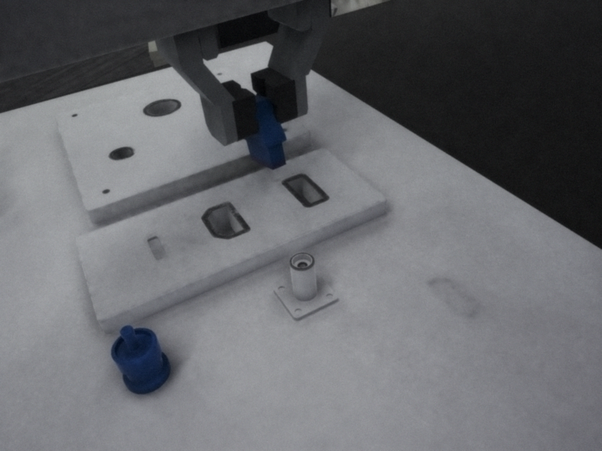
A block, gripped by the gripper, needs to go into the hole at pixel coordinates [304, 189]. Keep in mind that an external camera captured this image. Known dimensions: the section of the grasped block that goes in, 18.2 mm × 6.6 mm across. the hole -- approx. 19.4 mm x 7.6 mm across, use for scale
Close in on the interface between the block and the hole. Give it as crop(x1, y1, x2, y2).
crop(180, 70, 350, 240)
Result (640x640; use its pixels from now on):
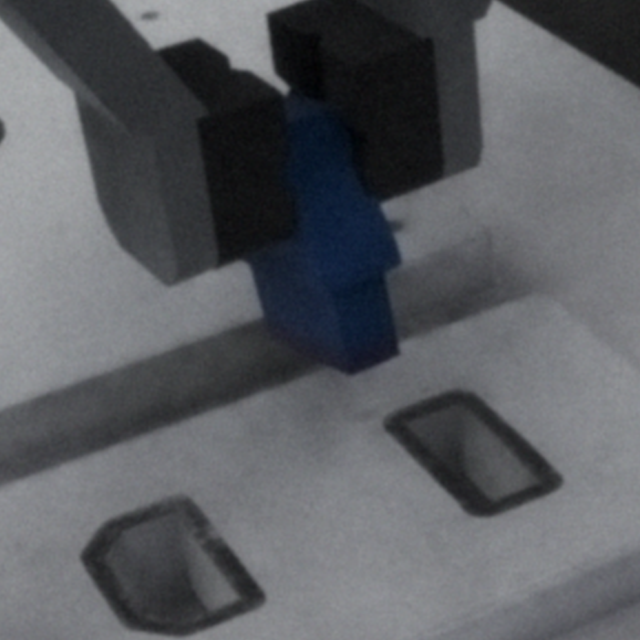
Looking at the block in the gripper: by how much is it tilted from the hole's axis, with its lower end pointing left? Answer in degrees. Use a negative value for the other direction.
-5
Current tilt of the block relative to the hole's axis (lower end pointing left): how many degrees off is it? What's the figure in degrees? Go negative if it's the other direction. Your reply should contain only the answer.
-5
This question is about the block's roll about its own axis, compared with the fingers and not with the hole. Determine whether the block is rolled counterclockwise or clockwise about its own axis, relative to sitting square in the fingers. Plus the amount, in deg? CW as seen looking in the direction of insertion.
2 degrees counterclockwise
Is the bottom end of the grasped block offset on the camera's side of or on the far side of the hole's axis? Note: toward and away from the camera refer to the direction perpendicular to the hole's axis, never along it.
Far side
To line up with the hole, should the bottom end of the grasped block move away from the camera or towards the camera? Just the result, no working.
Towards
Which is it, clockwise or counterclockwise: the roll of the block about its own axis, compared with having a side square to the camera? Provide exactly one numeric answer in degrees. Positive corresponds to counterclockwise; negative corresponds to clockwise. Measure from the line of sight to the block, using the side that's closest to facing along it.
26
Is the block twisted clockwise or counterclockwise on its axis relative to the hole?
Counterclockwise
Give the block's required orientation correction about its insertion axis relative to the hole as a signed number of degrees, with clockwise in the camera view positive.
7°
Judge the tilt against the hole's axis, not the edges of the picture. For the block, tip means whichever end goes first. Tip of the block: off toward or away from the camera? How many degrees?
Toward, 10°
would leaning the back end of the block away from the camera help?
no
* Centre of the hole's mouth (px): (471, 450)
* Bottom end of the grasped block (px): (333, 346)
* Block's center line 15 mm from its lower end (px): (303, 218)
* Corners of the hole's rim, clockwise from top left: (401, 421), (458, 399), (544, 480), (484, 505)
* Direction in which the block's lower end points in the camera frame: [0.18, 0.85, 0.50]
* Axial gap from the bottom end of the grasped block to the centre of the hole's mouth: 12.0 mm
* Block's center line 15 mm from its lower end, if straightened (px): (315, 226)
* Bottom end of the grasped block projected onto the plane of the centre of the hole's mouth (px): (346, 435)
